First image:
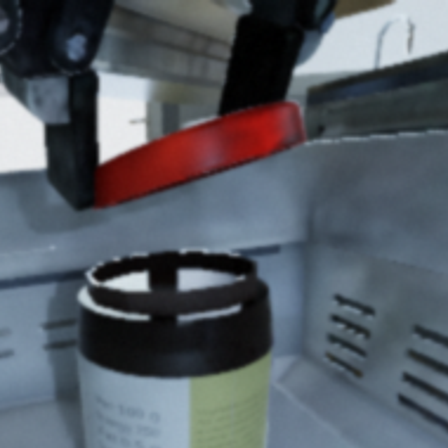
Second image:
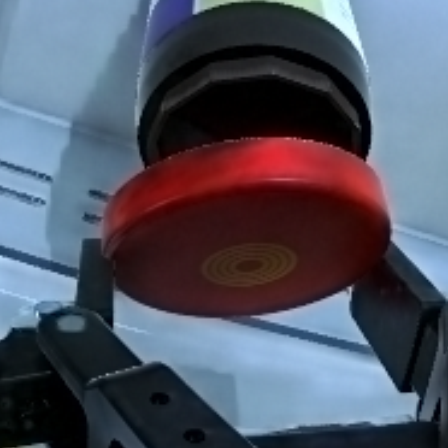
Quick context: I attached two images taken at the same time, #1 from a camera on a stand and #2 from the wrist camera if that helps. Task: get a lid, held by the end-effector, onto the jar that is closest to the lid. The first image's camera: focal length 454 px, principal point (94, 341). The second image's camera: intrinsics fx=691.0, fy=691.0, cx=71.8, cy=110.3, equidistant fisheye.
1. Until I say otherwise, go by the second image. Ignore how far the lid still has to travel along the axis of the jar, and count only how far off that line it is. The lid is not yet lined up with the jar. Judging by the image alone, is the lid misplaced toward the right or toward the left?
Toward the left
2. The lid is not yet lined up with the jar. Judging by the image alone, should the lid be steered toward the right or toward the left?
Toward the right
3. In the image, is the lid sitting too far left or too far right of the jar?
Left
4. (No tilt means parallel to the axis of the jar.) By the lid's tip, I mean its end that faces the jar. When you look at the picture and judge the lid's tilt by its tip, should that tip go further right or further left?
The tip should go further right.
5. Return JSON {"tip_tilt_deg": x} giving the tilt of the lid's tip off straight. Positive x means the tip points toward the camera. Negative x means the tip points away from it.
{"tip_tilt_deg": 13}
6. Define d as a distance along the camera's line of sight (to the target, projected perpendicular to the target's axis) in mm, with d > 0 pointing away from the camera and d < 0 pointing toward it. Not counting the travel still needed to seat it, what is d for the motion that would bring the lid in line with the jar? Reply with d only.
8
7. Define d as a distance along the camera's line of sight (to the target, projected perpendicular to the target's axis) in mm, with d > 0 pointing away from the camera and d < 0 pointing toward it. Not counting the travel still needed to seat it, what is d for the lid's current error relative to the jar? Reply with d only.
-8
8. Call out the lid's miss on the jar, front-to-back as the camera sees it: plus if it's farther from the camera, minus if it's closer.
-8 mm
